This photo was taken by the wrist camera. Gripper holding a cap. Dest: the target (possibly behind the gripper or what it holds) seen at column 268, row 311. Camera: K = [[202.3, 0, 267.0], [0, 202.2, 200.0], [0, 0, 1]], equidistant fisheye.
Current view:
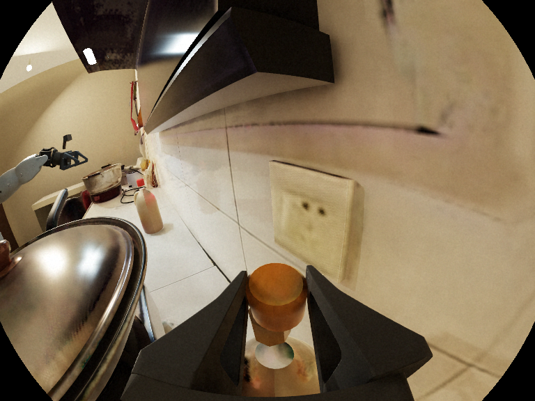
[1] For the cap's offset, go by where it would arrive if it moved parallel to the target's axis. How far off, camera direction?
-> 3.1 mm too close to the camera.

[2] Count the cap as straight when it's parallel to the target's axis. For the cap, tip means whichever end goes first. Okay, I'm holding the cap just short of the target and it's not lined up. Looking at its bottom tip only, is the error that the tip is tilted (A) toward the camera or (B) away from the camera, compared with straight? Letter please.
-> B

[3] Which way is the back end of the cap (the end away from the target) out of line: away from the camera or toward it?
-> Toward it

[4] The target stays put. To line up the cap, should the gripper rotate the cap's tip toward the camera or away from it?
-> Rotate the tip 9° toward the camera.

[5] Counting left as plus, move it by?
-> 6.2 mm

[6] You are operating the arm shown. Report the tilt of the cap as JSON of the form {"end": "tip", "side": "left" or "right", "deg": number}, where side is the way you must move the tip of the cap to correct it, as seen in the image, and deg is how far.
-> {"end": "tip", "side": "right", "deg": 2}
